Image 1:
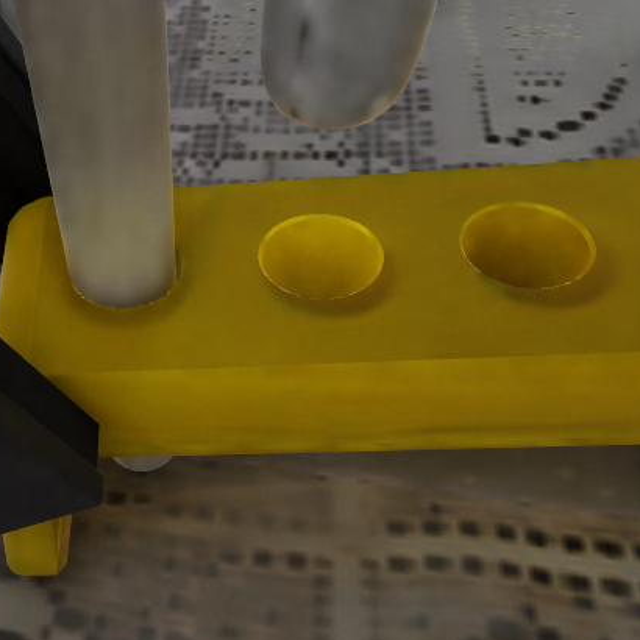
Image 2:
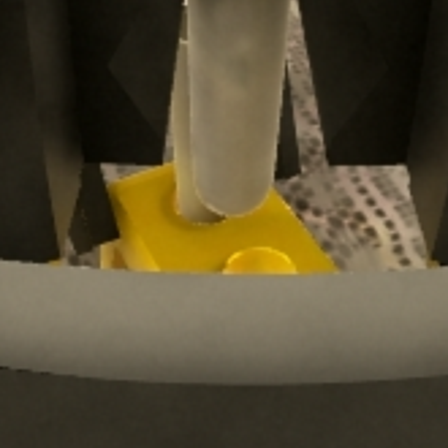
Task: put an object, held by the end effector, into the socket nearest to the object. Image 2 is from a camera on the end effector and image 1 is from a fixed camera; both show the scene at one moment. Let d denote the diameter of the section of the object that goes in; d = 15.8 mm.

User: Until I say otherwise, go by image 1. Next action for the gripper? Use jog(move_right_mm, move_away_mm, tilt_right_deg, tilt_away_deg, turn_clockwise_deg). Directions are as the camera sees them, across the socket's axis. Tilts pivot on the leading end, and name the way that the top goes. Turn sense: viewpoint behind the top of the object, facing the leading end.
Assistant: jog(1.9, 6.3, -3, 0, 0)
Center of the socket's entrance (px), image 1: (320, 254)
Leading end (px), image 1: (327, 100)
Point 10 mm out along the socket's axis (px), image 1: (329, 196)
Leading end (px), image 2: (232, 195)
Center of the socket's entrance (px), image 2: (260, 275)
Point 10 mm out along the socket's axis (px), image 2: (261, 249)
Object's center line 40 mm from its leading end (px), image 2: (237, 41)
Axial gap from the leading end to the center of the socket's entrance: 28 mm
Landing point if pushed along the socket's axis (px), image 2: (230, 275)
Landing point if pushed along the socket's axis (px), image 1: (300, 285)

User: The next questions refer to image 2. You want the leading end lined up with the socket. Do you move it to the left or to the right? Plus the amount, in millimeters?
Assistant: Right, 7 mm

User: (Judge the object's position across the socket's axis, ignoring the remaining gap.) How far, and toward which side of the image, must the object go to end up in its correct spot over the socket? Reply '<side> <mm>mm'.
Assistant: right 7mm
